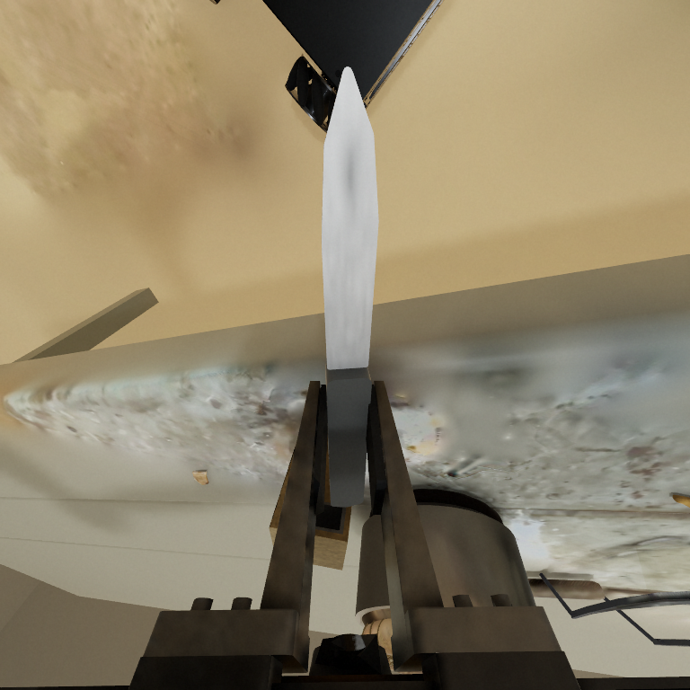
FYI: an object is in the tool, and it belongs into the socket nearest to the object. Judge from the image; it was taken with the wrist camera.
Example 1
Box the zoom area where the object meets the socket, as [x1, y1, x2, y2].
[260, 400, 420, 560]
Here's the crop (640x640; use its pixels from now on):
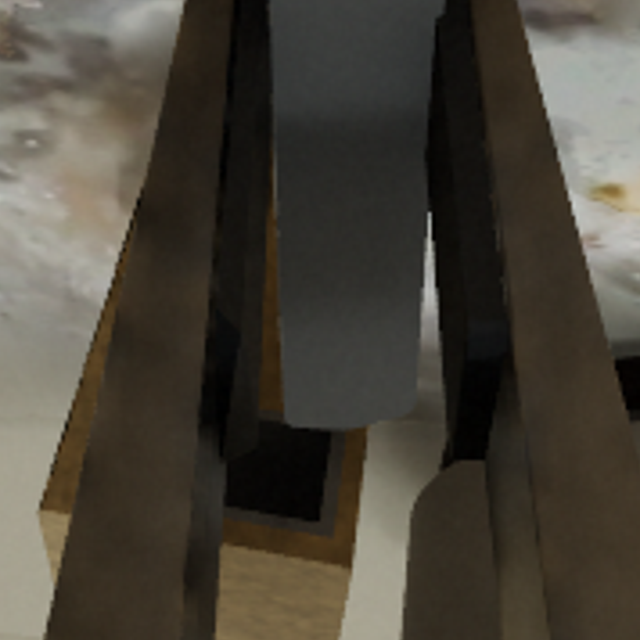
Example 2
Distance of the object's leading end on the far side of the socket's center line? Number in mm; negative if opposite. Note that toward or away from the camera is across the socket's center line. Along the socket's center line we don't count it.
+2
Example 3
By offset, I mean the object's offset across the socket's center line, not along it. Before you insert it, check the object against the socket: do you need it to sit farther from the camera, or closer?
Closer
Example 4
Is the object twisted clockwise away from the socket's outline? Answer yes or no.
No
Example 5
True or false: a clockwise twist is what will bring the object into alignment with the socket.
True
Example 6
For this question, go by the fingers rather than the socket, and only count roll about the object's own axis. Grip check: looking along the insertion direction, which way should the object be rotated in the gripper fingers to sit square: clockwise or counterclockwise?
Clockwise
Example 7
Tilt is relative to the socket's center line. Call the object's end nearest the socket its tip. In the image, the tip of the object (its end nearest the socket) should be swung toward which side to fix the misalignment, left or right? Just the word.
left
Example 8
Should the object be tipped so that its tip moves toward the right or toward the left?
Its tip should move toward the left.
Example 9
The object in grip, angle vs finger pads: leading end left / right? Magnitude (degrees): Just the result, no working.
0°
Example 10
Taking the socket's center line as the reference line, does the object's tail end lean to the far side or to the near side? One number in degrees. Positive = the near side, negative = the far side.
0
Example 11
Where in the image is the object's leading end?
[345, 385]
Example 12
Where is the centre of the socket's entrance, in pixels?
[265, 465]
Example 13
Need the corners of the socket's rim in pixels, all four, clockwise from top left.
[214, 410], [332, 431], [319, 523], [194, 500]
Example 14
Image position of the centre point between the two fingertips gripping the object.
[349, 8]
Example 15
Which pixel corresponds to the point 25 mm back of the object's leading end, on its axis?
[346, 293]
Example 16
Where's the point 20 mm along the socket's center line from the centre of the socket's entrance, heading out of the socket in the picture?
[268, 404]
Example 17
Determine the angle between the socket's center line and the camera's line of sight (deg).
22
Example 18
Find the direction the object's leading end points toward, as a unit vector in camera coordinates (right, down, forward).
[0.00, 0.80, 0.60]
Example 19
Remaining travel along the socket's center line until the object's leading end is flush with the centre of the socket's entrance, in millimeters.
23 mm
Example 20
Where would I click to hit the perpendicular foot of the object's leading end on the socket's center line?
[269, 394]
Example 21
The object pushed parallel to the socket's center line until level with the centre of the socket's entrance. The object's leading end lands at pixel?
[335, 456]
